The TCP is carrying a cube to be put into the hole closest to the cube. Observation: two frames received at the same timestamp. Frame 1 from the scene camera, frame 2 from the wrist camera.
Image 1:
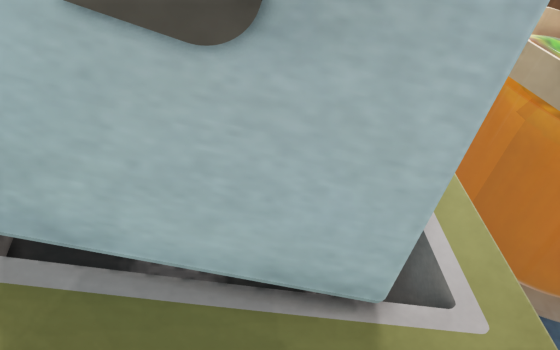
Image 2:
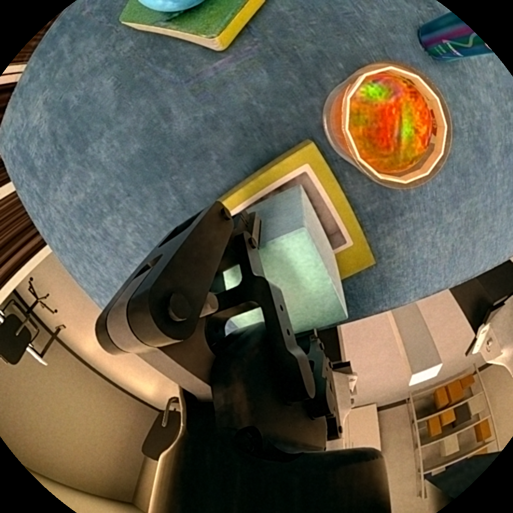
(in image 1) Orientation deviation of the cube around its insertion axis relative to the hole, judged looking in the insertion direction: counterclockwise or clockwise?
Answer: clockwise
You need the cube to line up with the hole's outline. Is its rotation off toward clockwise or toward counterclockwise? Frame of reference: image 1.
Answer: It's off toward clockwise.
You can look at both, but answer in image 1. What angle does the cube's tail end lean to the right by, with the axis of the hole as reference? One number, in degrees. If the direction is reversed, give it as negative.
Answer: -1
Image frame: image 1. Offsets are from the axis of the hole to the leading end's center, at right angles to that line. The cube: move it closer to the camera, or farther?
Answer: Farther
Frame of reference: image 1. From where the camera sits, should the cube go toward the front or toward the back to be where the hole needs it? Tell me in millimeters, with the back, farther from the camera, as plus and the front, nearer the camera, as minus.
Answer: +2.1 mm
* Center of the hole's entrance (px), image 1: [226, 141]
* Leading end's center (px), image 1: [174, 127]
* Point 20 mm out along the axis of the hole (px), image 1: [251, 47]
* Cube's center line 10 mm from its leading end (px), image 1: [182, 80]
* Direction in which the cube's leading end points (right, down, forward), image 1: [-0.26, 0.78, 0.57]
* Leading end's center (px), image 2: [279, 238]
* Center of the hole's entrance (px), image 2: [289, 230]
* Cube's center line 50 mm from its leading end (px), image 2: [276, 277]
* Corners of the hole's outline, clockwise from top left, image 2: [227, 219], [305, 169], [347, 243], [276, 277]
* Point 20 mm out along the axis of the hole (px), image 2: [289, 243]
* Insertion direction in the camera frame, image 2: [0.12, -0.57, 0.81]
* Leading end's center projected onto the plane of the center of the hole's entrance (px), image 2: [279, 237]
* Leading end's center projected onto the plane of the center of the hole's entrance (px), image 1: [173, 134]
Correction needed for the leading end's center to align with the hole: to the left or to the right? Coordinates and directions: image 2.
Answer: Right
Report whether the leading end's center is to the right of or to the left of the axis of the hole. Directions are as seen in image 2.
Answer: Left
